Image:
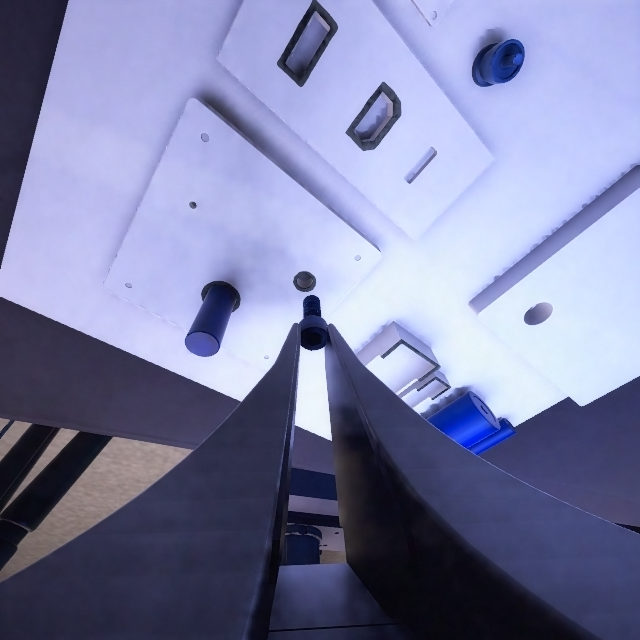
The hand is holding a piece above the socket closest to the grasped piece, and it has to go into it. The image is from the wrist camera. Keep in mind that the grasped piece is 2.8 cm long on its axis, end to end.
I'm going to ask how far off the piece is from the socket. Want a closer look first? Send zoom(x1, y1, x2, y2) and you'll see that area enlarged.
zoom(260, 230, 370, 340)
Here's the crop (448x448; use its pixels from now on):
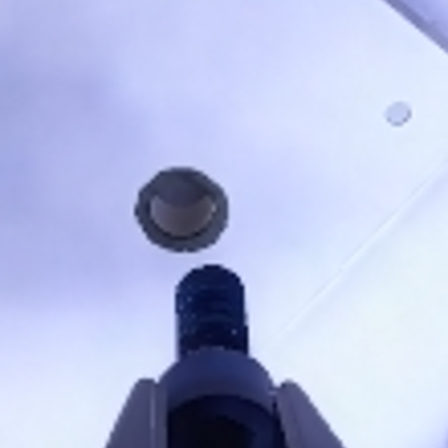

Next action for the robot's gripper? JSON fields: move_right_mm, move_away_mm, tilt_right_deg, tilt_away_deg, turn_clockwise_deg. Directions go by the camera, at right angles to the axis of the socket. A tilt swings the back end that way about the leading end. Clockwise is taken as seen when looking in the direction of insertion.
{"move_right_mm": -3.1, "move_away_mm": 5.8, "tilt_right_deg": 0, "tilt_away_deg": -1, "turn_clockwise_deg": 0}
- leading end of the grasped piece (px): [210, 291]
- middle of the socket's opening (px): [182, 211]
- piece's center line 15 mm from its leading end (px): [214, 367]
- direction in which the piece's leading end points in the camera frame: [-0.05, -0.59, 0.81]
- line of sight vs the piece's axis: 32 deg
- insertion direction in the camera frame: [-0.05, -0.57, 0.82]
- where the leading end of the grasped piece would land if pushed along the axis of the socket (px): [203, 173]
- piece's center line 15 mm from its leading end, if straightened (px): [214, 365]
